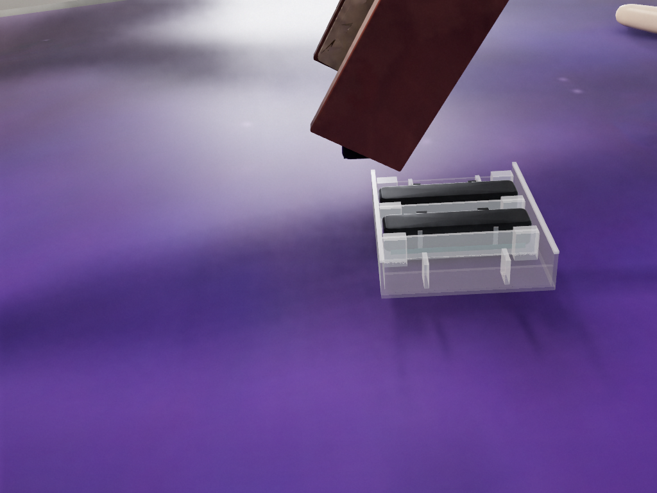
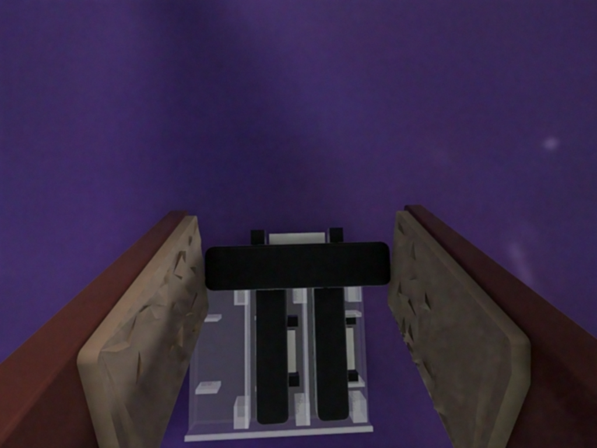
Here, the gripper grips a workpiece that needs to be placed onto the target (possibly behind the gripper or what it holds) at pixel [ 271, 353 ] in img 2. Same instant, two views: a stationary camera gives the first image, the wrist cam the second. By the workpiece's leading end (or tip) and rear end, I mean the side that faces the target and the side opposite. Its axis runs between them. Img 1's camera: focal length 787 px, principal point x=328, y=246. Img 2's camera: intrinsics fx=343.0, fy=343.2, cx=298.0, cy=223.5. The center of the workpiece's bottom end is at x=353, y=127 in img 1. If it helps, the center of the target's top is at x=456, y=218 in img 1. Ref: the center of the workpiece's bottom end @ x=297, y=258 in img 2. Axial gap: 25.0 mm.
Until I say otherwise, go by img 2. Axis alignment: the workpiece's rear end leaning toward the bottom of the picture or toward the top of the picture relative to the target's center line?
down
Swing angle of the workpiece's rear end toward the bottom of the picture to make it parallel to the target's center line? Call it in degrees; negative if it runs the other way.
-1.7
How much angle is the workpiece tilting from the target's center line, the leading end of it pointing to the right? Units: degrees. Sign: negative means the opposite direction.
2.6
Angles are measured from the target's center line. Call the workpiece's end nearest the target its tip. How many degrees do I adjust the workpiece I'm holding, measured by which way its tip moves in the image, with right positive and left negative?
-2.6°
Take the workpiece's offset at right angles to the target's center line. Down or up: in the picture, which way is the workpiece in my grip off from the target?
up
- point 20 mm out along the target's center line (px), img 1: x=457, y=149
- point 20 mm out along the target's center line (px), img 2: x=270, y=373
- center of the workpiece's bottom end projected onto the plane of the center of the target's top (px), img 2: x=292, y=261
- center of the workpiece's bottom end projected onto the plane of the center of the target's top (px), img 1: x=357, y=212
